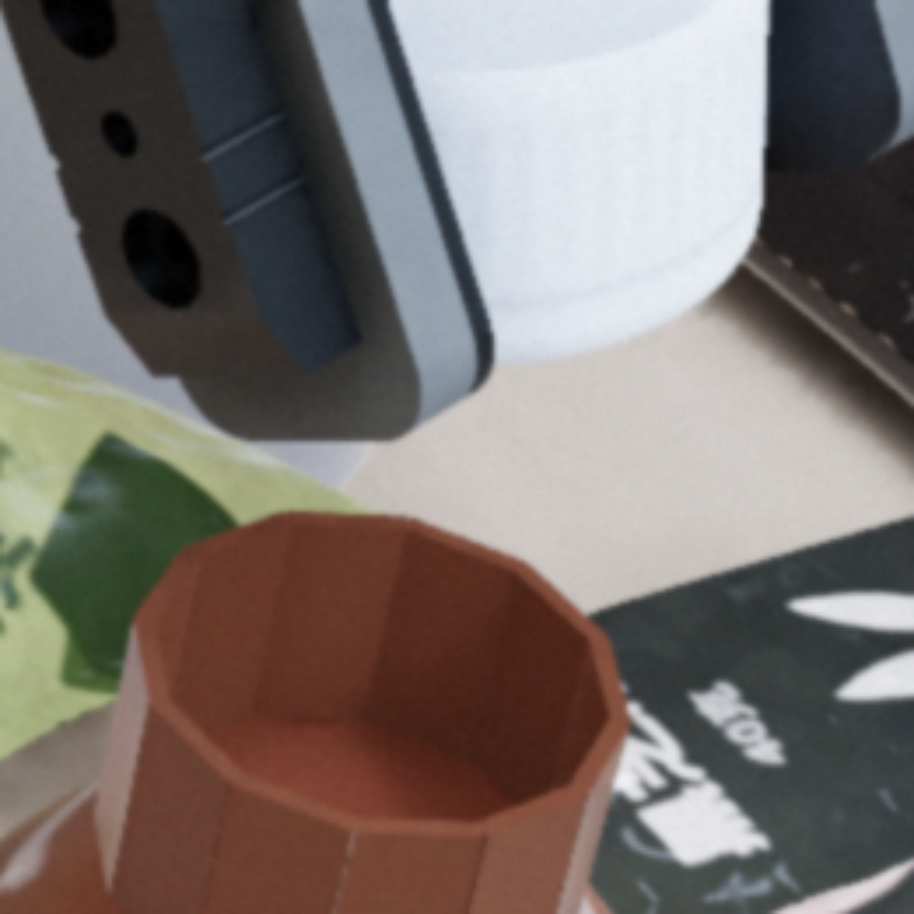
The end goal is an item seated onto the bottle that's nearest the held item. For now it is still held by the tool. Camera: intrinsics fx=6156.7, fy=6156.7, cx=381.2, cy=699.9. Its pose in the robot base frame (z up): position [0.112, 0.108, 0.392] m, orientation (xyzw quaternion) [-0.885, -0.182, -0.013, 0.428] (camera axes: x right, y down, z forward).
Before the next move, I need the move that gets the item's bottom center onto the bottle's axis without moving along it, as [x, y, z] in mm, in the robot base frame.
[4.1, -12.9, 0.0]

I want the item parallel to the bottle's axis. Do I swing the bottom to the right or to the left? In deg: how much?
11° left

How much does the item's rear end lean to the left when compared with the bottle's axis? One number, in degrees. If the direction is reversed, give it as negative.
11

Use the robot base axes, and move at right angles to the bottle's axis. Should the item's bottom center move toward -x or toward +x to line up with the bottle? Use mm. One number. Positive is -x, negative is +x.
-4

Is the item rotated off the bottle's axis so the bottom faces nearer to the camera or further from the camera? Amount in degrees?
4° nearer

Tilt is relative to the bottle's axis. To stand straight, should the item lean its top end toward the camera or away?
toward

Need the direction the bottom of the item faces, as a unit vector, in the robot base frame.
[0.20, -0.03, -0.98]

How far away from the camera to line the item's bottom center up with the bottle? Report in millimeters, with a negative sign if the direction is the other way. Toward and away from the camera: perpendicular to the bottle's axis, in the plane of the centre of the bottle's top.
-13

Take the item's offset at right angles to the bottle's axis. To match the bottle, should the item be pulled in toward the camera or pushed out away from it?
Pulled in
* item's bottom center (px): (459, 218)
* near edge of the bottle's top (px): (345, 828)
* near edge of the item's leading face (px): (418, 374)
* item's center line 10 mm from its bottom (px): (460, 82)
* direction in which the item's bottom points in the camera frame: [0.00, 0.82, 0.57]
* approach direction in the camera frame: [-0.18, 0.75, 0.63]
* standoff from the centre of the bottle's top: 27 mm
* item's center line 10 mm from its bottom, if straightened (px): (489, 92)
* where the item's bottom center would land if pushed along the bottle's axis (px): (385, 540)
